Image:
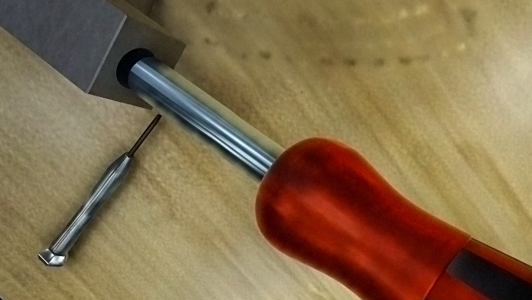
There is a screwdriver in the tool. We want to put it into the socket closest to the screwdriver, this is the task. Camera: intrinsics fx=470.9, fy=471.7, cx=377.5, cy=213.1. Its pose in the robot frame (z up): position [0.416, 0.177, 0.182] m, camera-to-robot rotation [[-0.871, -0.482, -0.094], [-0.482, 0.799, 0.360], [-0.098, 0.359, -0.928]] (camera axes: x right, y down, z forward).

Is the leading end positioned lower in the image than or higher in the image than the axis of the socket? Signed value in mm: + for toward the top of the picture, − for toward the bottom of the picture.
-0.1

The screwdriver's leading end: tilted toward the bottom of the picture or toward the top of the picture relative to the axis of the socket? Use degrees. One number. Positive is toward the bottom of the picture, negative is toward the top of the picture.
+0.8

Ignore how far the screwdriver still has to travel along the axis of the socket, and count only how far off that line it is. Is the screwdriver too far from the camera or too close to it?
Too far from the camera, by 2.2 mm.

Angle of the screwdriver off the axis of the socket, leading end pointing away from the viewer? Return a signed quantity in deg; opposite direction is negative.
+0.8

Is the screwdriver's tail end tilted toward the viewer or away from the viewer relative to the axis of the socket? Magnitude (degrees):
0.8° toward

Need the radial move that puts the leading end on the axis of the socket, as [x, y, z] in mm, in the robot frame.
[0.6, -1.0, 1.8]

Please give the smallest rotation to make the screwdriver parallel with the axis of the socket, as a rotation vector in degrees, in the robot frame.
[0, 0, -1]

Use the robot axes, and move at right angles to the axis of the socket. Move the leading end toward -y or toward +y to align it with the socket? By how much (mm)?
1.0 mm -y
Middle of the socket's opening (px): (137,68)
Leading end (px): (145,75)
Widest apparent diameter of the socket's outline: 45 px
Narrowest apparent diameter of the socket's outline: 36 px
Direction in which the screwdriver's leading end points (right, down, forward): [-0.80, -0.56, 0.23]
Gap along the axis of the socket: 1.2 mm
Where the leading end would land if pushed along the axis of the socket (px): (142,73)
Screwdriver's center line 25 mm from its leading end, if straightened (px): (213,126)
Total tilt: 1.1°
